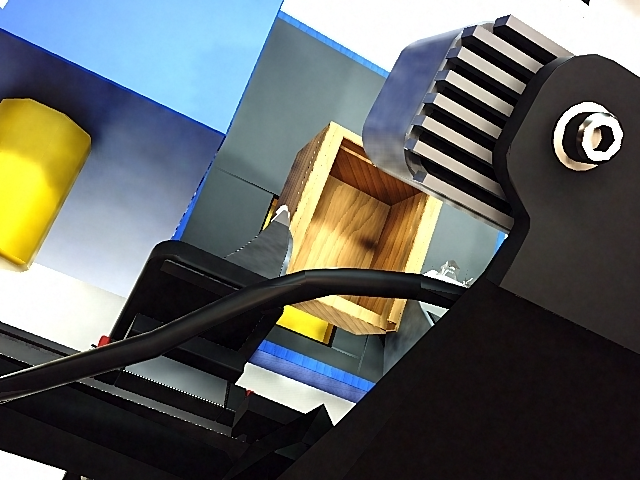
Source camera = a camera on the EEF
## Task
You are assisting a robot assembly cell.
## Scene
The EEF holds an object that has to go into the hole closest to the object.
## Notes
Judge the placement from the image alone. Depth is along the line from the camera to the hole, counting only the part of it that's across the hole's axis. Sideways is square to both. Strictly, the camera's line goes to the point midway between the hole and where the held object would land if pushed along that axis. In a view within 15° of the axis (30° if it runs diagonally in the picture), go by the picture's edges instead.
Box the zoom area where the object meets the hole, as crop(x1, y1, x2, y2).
crop(130, 90, 480, 440)
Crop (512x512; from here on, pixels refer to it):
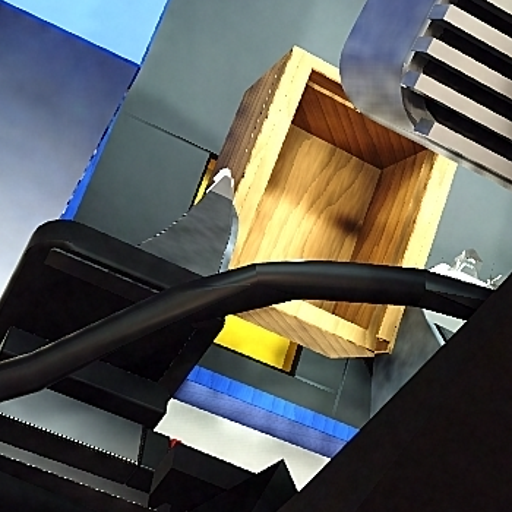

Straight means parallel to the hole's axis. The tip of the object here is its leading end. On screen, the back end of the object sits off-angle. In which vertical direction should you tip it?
Up

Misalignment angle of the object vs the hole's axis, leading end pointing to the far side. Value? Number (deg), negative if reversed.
4

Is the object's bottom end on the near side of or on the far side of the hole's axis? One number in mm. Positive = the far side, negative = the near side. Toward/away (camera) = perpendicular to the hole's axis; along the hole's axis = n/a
-12.9

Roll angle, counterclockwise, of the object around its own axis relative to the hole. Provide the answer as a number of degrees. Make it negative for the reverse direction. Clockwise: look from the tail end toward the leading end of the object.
-1
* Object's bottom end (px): [287, 223]
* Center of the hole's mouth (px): [251, 263]
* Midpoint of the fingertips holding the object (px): [311, 238]
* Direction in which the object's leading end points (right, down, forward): [-0.36, 0.16, 0.92]
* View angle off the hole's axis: 24°
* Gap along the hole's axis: 59.5 mm
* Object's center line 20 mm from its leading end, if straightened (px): [322, 203]
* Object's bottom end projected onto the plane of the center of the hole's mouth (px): [211, 268]
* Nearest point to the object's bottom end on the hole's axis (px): [335, 218]
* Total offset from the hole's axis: 13.7 mm
